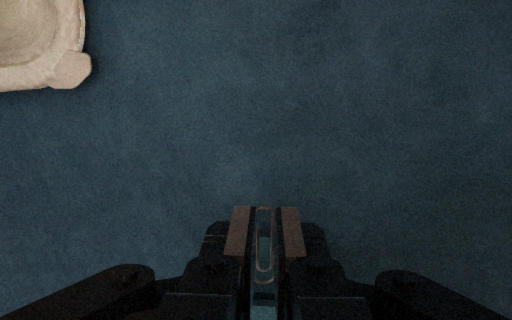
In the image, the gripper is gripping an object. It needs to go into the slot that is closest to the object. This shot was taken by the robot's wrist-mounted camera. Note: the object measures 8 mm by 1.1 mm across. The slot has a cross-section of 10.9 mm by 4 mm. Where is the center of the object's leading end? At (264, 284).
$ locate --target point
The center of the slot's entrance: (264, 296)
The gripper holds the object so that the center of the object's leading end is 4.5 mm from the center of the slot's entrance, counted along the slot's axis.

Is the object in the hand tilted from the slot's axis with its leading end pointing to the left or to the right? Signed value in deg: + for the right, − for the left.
-5
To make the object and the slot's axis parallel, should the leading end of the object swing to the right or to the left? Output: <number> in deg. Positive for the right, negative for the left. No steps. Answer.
5
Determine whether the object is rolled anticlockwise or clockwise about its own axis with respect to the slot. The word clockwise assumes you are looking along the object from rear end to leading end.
anticlockwise
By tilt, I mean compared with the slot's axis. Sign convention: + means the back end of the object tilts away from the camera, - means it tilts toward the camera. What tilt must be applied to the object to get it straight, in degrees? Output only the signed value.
+2
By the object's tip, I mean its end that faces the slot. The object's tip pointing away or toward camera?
away
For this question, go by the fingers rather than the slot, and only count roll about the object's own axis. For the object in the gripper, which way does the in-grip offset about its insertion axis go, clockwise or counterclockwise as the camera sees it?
counterclockwise
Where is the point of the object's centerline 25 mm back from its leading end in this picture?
(265, 215)
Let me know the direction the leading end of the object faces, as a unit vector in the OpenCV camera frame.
[0.00, 0.93, 0.36]
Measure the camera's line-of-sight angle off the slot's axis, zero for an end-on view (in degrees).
56°
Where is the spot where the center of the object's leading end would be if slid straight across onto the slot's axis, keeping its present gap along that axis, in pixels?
(263, 284)
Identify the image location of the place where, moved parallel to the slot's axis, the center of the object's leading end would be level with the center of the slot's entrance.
(265, 296)
